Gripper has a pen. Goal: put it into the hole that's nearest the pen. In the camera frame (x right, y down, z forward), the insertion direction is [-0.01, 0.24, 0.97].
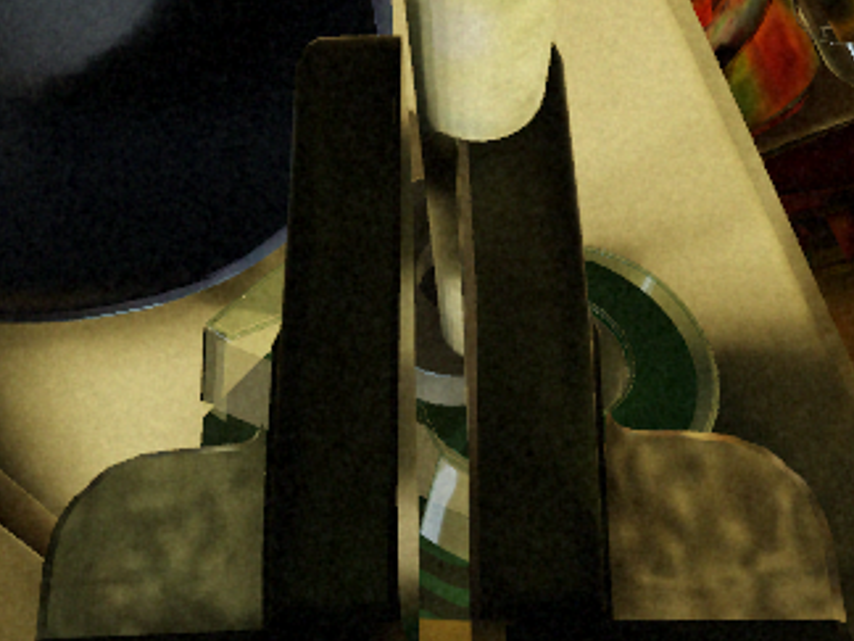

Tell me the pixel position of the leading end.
[474, 326]
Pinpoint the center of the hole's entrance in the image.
[457, 271]
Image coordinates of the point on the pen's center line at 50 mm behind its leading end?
[476, 217]
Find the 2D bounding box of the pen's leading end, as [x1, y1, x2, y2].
[441, 294, 507, 359]
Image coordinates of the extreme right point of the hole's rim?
[499, 271]
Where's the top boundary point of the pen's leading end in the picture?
[474, 294]
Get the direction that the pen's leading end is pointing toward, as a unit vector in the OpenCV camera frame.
[0.02, 0.27, 0.96]
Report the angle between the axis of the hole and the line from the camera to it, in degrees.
11 degrees
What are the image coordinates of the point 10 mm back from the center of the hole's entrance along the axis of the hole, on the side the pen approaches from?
[459, 256]
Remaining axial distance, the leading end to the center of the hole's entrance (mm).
Unclear when looking along the axis: about 0 to 13 mm. A look from the side would help.
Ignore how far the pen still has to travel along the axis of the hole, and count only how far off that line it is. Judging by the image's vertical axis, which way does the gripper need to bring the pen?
Up
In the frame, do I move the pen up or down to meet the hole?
up
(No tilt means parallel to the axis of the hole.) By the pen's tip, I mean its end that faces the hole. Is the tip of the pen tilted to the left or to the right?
The tip is tilted to the right.
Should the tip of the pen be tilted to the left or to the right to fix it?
The tip should be tilted to the left.
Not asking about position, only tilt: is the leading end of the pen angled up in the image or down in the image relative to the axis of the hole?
down
